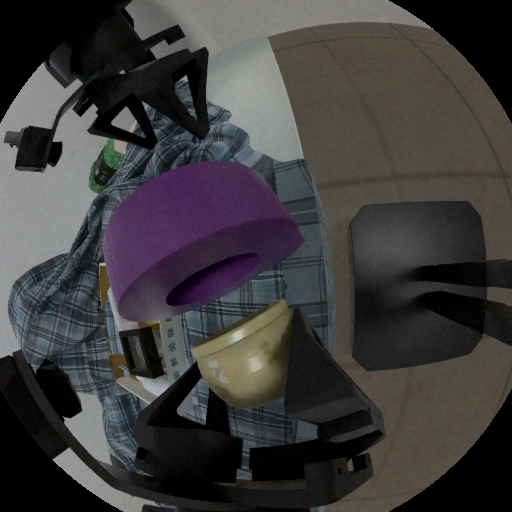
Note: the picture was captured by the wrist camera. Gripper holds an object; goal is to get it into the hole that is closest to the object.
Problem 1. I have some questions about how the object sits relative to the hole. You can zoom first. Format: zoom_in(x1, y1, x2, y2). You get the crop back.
zoom_in(140, 180, 350, 390)
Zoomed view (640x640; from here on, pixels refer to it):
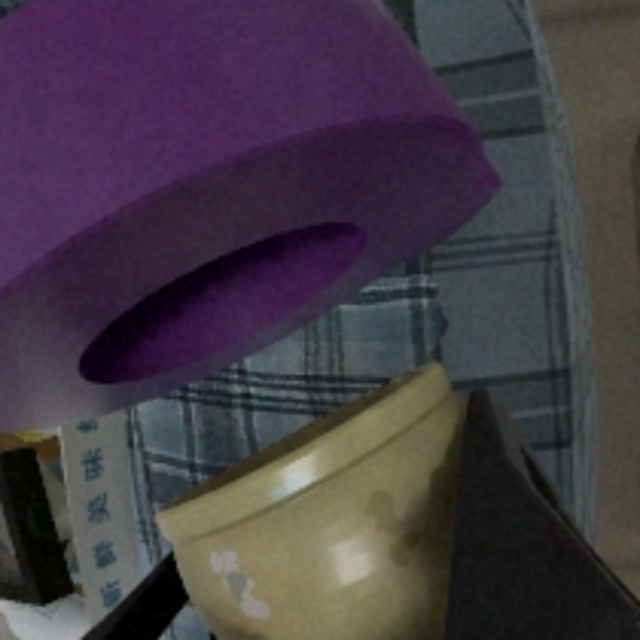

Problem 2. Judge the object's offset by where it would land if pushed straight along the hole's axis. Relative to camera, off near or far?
Near

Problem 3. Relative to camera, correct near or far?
Far

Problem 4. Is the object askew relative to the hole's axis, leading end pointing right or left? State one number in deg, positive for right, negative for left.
-1

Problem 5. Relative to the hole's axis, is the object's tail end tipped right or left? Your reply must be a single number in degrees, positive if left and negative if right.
-1

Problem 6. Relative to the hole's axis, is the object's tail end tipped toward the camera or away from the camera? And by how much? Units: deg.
4 degrees away
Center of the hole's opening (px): (227, 312)
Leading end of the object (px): (295, 438)
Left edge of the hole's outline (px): (88, 381)
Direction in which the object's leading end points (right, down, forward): [-0.49, -0.85, 0.20]
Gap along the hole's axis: 34.8 mm
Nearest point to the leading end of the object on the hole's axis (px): (294, 439)
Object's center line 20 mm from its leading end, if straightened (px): (340, 516)
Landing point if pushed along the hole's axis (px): (224, 301)
